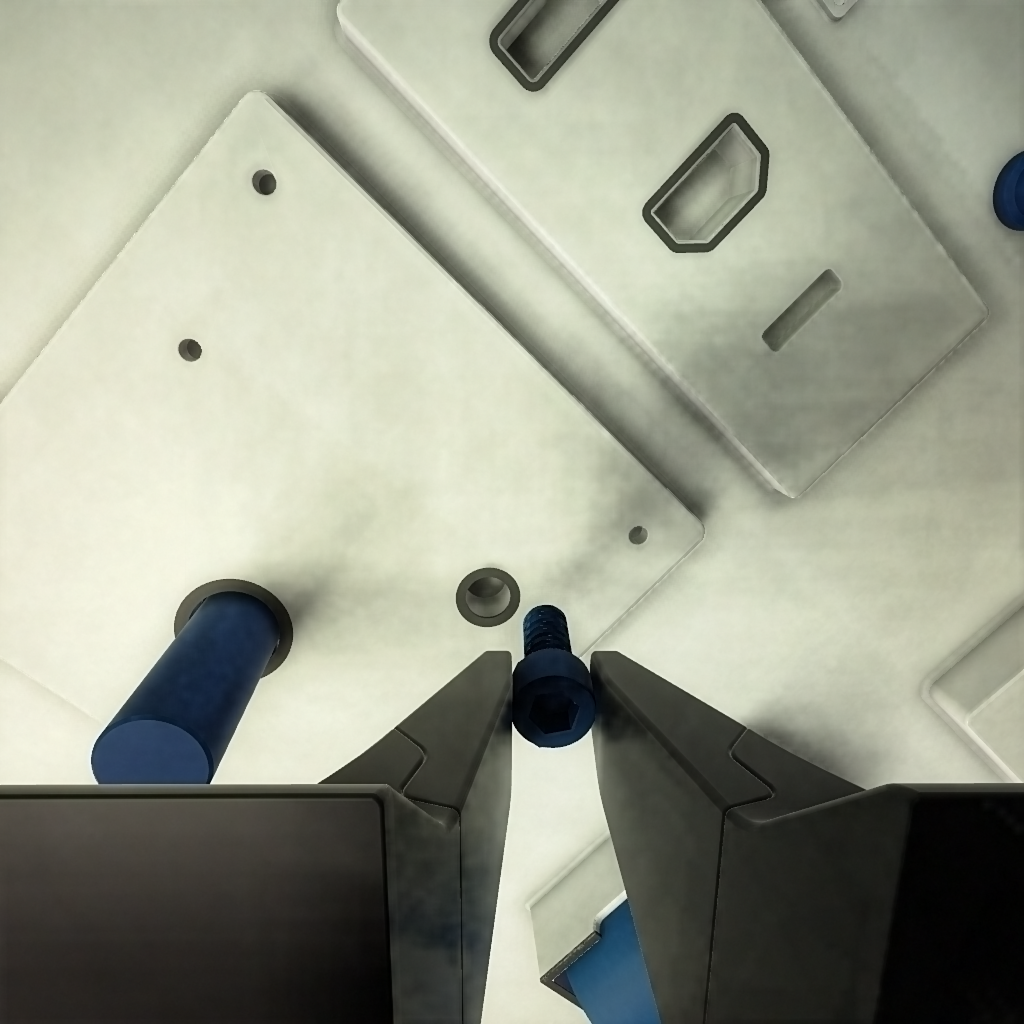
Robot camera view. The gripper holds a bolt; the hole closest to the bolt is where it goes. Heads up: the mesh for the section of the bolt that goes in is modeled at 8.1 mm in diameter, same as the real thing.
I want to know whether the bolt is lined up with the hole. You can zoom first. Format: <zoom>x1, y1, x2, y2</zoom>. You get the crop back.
<zoom>410, 520, 670, 780</zoom>
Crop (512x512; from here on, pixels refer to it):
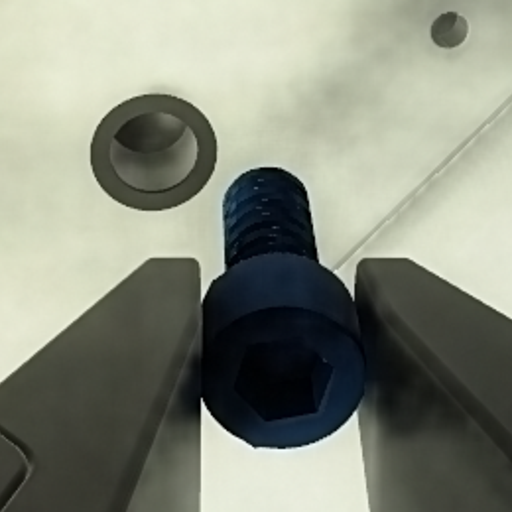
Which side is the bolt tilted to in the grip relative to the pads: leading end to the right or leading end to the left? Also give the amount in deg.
right, 1 degree
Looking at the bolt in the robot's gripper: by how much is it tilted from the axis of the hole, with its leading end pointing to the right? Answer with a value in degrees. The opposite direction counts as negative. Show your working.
Leading end at [265, 202]
20 mm back along its center line: [276, 318]
If it were straight, that would be at [300, 314]
The difference has a component of 24.2 px to the left
At about 12.49 px/mm, that's 24.2 / 12.49 = 1.9 mm
Its tail end leans asin(1.9 / 20) = 5° that way, so its leading end points to the right
Answer: 5
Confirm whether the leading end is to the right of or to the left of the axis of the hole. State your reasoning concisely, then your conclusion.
Leading end at [265, 202], hole at [153, 153]
Gap along the axis ≈ 10.2 mm
Pushed straight in, it lands at [251, 157]
Its miss has a component of 93.9 px to the right
Scale that way ≈ 9.96 px/mm
Offset = 93.9 / 9.96 = 9.4 mm
Answer: right
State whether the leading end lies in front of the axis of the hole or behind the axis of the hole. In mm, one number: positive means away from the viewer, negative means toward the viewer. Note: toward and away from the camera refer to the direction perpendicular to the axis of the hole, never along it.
3.0
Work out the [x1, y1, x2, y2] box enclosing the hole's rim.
[110, 112, 197, 193]
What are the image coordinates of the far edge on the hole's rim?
[163, 192]
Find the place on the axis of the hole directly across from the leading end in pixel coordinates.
[160, 198]
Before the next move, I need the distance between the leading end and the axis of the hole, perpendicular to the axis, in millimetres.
9.9 mm
